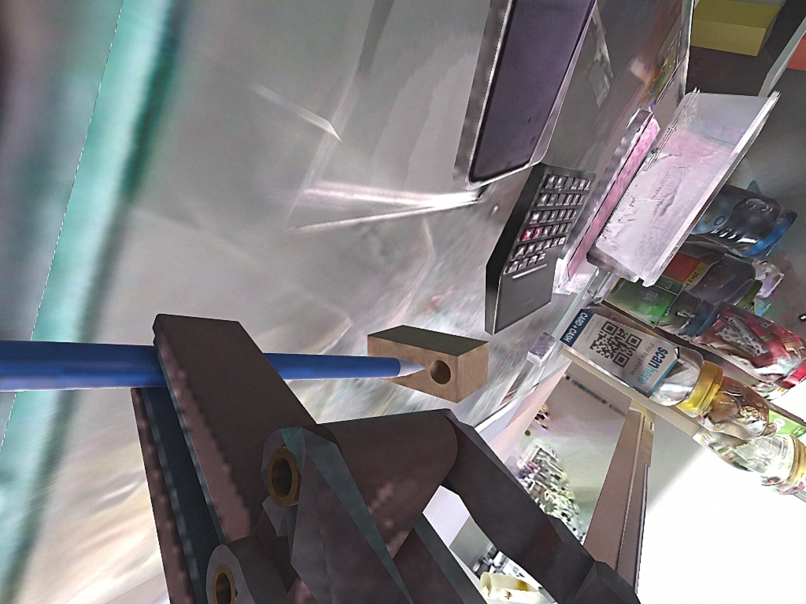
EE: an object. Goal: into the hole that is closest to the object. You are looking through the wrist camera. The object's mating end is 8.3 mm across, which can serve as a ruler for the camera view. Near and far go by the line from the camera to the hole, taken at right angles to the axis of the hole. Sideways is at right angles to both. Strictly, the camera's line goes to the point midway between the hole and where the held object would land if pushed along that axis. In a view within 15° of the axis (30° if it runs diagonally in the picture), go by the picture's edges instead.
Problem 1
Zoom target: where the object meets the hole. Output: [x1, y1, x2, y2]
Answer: [350, 290, 490, 430]
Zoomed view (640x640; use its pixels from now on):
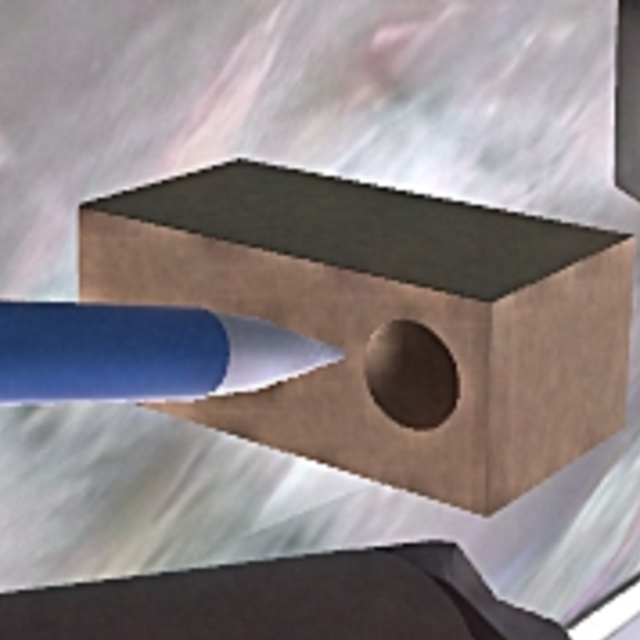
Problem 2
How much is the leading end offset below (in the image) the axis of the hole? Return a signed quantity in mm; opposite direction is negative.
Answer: -5.1
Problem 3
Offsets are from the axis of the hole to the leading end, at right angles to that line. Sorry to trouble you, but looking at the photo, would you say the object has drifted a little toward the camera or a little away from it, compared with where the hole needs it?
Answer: toward
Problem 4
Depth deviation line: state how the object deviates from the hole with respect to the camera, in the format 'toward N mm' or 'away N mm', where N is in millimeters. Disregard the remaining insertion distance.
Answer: toward 9.1 mm
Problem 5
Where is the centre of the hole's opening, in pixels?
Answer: (410, 375)
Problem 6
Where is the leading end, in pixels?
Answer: (341, 353)
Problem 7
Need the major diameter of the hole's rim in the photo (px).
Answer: 116 px
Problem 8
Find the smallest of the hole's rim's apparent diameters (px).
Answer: 89 px
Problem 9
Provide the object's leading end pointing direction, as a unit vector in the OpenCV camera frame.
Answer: [0.65, 0.13, 0.75]
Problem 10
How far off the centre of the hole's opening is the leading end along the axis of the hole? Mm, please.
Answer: 20.6 mm
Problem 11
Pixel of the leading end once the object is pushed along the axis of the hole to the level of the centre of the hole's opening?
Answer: (449, 304)
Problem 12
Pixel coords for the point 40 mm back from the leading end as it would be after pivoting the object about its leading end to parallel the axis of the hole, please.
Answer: (63, 480)
